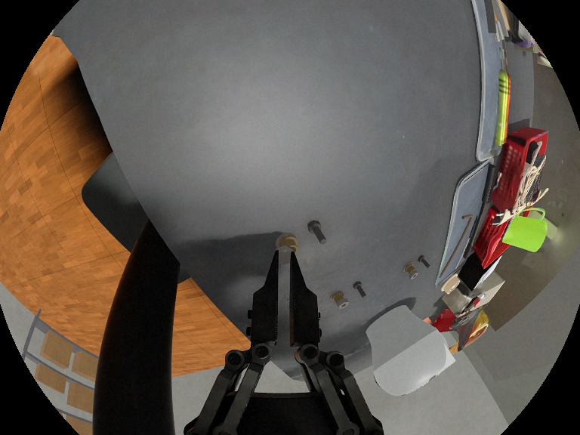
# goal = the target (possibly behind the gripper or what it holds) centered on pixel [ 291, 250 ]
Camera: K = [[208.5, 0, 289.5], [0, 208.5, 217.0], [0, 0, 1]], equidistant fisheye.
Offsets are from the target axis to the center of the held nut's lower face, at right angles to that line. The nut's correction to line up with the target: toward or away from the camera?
Away
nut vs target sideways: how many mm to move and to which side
5.1 mm, right
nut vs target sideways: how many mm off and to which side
5.1 mm, left
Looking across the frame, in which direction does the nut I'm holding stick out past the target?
To the left.
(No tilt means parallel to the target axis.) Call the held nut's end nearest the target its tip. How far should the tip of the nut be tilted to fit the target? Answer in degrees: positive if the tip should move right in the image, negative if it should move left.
-11°
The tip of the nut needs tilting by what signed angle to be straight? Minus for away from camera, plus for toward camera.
+8°
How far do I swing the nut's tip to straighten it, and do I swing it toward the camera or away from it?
8°, toward the camera
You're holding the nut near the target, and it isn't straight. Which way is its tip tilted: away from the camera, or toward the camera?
away
